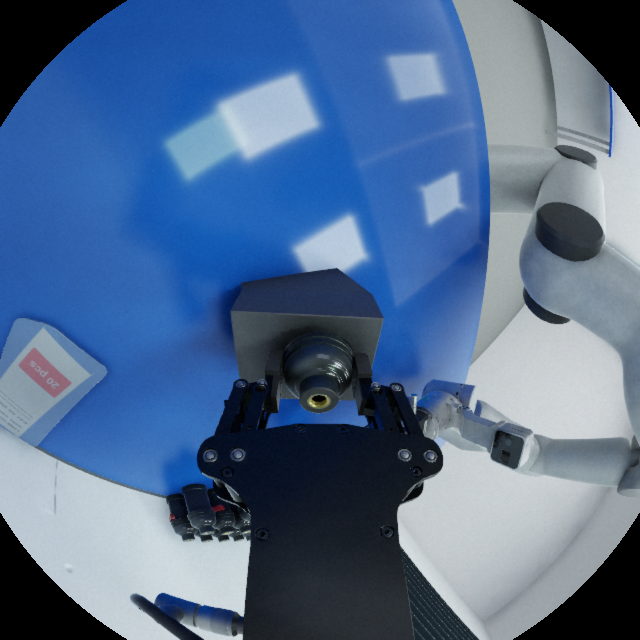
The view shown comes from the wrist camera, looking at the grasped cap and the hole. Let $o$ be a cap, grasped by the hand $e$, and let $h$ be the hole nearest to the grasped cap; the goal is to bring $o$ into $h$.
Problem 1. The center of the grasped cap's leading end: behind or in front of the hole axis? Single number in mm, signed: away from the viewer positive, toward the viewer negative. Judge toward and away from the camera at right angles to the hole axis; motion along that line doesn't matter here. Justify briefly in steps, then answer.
Leading end at (317, 361), hole at (319, 362)
Gap along the axis ≈ 7.2 mm
Pushed straight in, it lands at (317, 353)
Its miss has a component of 8.9 px toward the viewer
Scale that way ≈ 1.27 px/mm
Offset = 8.9 / 1.27 = 7.0 mm
Answer: -7.0

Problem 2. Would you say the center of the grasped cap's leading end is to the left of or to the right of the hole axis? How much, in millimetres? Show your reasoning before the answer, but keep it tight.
Leading end at (317, 361), hole at (319, 362)
Gap along the axis ≈ 7.2 mm
Pushed straight in, it lands at (317, 353)
Its miss has a component of 1.3 px to the left
Scale that way ≈ 1.64 px/mm
Offset = 1.3 / 1.64 = 0.8 mm
Answer: left, 0.8 mm

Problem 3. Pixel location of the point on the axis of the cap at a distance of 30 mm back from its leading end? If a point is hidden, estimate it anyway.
(318, 399)

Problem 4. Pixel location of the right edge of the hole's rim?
(355, 360)

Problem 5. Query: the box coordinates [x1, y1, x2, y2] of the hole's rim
[283, 332, 355, 387]

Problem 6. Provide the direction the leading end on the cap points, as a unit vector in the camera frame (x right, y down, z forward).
[-0.02, -0.51, 0.86]
